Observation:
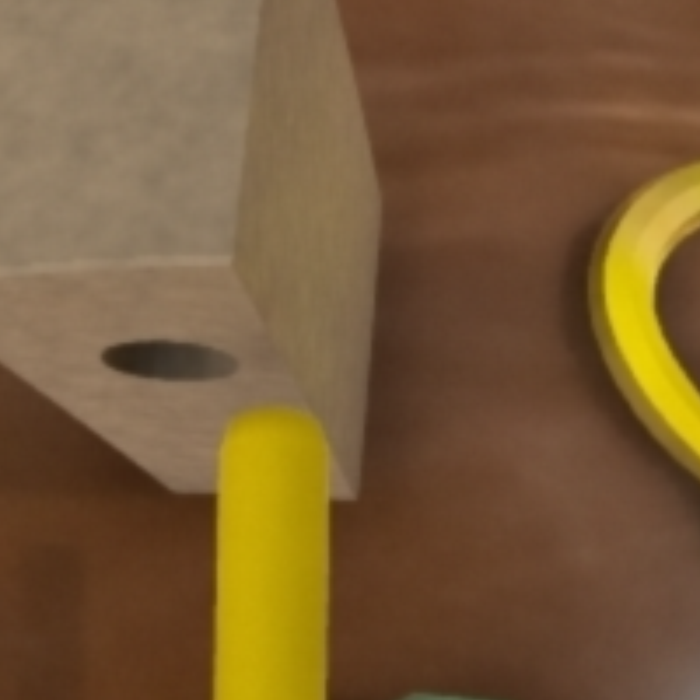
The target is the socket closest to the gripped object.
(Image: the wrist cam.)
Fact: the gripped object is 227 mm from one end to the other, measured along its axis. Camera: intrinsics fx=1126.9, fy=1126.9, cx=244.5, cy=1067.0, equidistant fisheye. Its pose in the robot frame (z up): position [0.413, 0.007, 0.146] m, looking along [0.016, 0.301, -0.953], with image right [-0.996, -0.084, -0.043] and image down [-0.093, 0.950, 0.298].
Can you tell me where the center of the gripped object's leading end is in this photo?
(275, 414)
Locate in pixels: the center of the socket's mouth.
(170, 361)
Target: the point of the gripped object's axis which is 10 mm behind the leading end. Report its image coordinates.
(271, 540)
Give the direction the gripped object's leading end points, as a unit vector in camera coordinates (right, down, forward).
[0.03, -0.97, -0.24]
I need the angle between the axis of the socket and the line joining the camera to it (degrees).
72
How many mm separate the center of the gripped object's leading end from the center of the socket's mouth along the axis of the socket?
6 mm
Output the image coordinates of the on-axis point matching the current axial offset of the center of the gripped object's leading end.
(163, 427)
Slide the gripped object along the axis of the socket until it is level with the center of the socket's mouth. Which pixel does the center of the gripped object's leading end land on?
(281, 344)
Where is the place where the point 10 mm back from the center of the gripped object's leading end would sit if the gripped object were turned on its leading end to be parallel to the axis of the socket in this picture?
(264, 541)
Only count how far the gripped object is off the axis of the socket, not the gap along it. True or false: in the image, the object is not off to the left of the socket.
True
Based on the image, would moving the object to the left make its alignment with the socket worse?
No
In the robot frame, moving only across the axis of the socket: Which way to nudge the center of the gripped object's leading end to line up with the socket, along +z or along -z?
-z
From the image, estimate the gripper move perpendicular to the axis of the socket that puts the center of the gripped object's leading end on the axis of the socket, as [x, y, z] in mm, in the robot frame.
[9.0, 0.0, -6.0]
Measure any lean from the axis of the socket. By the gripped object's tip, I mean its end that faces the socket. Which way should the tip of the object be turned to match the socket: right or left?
Right
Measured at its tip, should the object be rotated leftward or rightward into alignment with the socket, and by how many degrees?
Rightward, 3°
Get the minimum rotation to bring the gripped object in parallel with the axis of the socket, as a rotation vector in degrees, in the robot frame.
[-4, 0, -3]
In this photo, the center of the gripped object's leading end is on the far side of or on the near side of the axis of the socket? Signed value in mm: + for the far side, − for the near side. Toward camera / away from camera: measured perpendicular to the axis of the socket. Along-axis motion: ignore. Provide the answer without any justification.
-7
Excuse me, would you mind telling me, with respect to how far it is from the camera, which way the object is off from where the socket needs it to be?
Too near the camera
